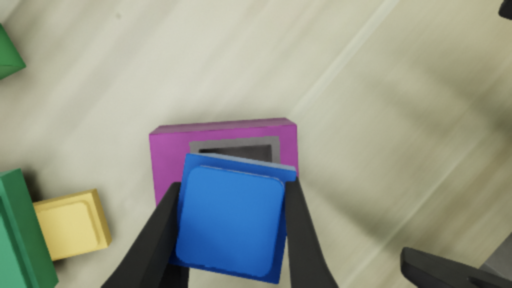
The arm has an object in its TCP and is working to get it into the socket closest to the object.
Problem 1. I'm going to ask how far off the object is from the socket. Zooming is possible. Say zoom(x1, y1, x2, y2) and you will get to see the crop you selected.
zoom(130, 88, 330, 288)
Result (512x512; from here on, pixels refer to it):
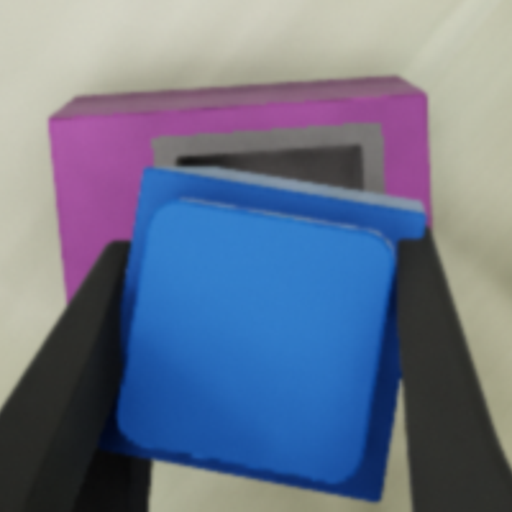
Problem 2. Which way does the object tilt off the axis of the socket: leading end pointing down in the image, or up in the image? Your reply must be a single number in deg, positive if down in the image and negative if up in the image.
11
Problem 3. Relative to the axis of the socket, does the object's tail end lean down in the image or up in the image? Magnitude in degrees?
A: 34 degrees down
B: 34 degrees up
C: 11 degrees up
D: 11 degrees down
C
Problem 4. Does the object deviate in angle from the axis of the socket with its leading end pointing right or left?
right
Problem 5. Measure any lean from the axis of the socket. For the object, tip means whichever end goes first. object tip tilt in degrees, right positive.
10
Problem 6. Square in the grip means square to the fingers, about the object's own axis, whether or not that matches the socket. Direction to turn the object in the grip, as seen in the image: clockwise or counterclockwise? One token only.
counterclockwise
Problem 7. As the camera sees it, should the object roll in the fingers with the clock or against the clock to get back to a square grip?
against the clock
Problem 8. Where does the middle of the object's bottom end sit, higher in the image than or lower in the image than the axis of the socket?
higher
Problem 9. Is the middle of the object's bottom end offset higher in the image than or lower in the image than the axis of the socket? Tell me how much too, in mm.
3 mm higher
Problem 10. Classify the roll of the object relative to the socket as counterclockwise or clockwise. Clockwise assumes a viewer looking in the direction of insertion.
clockwise
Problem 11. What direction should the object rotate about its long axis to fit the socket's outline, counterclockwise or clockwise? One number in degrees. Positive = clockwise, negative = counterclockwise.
-12
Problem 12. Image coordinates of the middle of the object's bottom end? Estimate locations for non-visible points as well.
x=298, y=290
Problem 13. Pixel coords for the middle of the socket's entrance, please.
x=275, y=241
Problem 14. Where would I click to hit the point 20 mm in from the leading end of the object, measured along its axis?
x=281, y=309
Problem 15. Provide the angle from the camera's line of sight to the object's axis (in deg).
9
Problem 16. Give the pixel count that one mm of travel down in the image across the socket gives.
5.2
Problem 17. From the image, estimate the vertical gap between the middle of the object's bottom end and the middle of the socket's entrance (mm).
40
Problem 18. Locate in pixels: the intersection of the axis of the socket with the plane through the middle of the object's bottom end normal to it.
x=287, y=311
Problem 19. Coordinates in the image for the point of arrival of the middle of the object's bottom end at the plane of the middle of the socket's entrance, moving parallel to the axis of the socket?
x=284, y=224
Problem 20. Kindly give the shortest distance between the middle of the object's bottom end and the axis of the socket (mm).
4
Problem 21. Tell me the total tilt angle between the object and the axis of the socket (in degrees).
15
